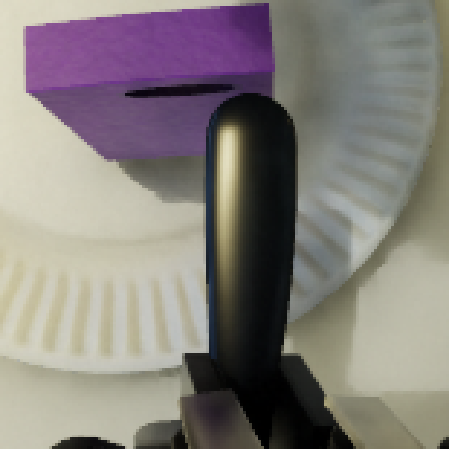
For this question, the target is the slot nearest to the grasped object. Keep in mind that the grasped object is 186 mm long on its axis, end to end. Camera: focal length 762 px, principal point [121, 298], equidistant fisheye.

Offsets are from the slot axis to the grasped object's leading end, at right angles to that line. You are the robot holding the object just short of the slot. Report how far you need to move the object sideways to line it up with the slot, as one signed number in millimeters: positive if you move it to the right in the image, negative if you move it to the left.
-15.9 mm
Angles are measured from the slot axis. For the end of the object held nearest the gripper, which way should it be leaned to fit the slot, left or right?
right
